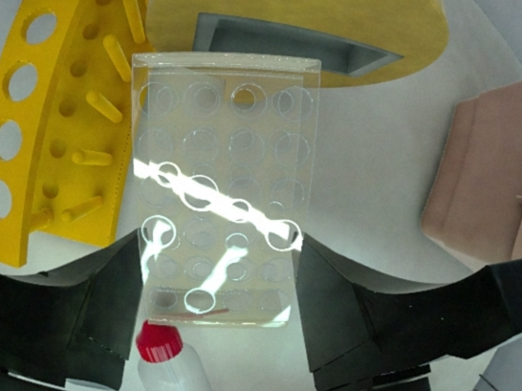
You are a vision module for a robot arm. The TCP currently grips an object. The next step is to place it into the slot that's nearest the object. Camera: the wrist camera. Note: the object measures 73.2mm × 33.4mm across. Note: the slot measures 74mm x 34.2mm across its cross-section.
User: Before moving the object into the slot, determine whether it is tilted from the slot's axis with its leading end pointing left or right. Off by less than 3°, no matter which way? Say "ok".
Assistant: ok
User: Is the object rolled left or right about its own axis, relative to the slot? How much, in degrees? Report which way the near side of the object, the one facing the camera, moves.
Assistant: left, 9°
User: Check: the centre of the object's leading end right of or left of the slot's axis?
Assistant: left
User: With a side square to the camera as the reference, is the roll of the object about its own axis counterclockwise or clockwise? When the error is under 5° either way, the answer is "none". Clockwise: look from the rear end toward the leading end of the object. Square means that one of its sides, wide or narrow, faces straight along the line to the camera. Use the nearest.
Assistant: none
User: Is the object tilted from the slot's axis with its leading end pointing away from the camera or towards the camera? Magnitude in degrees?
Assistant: towards, 14°
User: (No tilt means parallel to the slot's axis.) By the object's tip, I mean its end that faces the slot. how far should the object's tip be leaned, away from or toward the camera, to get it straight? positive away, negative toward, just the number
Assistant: +14°
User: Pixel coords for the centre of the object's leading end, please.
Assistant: (226, 57)
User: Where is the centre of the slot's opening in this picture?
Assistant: (297, 49)
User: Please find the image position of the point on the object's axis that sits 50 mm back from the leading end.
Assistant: (222, 170)
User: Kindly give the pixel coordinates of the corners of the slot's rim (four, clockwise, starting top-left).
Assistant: (218, 18), (388, 54), (348, 74), (207, 51)
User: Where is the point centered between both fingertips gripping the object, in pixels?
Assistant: (220, 228)
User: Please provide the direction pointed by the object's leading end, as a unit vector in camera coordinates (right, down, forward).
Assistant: [0.03, -0.95, -0.31]
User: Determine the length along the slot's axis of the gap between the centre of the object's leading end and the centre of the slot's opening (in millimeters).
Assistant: 6 mm
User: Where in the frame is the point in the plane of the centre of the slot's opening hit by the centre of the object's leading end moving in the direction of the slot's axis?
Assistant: (227, 45)
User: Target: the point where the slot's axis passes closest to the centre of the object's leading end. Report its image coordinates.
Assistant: (297, 61)
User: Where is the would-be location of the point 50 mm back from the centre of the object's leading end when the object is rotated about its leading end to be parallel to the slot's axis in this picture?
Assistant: (220, 173)
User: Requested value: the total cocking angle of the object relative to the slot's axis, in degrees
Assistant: 14°
